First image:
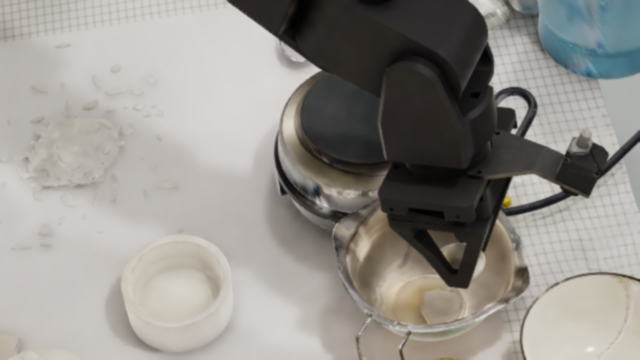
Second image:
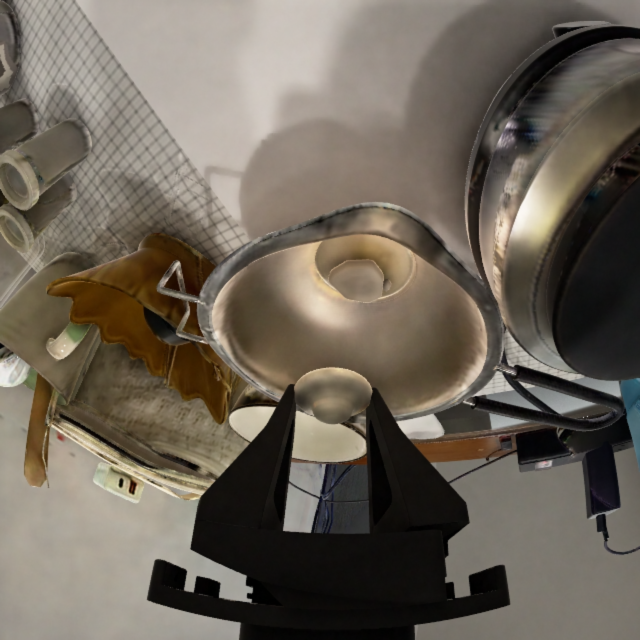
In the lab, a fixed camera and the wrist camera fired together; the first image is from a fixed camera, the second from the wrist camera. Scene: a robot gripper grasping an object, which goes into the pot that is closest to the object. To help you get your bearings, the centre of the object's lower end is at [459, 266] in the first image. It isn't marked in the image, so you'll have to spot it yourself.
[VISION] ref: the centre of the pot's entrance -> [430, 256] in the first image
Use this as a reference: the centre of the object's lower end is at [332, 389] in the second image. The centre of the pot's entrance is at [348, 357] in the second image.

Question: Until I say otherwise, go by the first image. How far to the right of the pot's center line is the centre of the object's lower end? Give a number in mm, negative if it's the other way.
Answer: 20
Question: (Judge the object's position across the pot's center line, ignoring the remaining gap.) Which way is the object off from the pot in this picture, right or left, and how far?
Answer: Right, 20 mm
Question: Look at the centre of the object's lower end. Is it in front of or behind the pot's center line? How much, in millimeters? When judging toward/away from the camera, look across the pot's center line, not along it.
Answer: 12 mm in front
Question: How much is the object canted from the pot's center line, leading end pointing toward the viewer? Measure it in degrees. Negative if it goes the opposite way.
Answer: 10
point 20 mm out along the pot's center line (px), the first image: [429, 238]
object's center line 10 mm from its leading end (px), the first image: [458, 255]
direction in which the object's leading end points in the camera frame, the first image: [0.12, 0.76, 0.64]
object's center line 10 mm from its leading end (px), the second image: [332, 407]
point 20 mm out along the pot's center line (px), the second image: [341, 400]
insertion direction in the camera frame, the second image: [0.19, -0.75, 0.64]
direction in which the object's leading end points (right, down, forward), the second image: [0.04, -0.68, 0.74]
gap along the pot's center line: 4 mm
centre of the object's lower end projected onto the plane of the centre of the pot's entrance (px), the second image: [334, 381]
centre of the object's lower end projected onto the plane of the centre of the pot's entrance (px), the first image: [459, 269]
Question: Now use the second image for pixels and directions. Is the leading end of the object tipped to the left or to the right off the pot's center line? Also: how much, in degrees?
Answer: 8 degrees left
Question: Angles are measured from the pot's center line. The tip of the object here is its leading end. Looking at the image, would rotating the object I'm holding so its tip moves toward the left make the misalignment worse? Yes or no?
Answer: Yes
